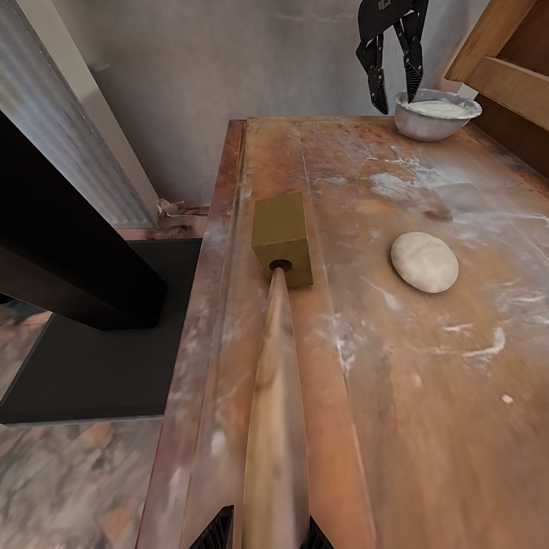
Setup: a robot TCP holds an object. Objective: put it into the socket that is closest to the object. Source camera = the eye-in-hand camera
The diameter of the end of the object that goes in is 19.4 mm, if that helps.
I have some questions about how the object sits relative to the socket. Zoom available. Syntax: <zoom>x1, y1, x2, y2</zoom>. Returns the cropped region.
<zoom>210, 230, 340, 360</zoom>
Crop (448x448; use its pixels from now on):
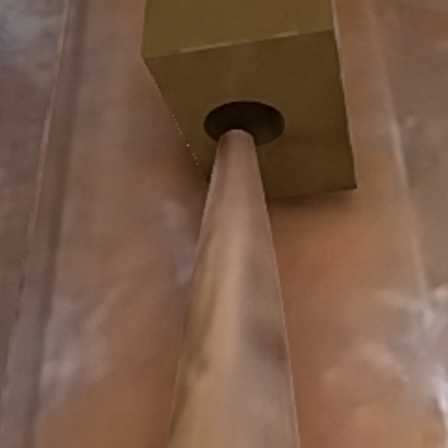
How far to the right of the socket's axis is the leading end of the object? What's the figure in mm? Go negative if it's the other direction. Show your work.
Leading end at (236,133), socket at (244,125)
Gap along the axis ≈ 1.1 mm
Pushed straight in, it lands at (236,130)
Its miss has a component of 7.9 px to the left
Scale that way ≈ 3.93 px/mm
Offset = 7.9 / 3.93 = 2.0 mm
Final answer: -2.0
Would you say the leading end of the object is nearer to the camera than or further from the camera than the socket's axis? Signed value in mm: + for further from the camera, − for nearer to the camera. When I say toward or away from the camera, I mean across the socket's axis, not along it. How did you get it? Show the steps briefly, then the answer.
Leading end at (236,133), socket at (244,125)
Gap along the axis ≈ 1.1 mm
Pushed straight in, it lands at (236,130)
Its miss has a component of 4.6 px further from the camera
Scale that way ≈ 2.23 px/mm
Offset = 4.6 / 2.23 = 2.1 mm
Final answer: 2.1
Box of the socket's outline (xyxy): [203, 100, 285, 147]
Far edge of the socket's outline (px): (244,147)
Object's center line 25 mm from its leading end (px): (235,221)
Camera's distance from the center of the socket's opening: 16.8 cm
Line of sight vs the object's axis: 56°
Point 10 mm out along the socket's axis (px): (244,159)
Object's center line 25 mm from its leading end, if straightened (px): (236,221)
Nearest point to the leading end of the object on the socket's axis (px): (244,128)
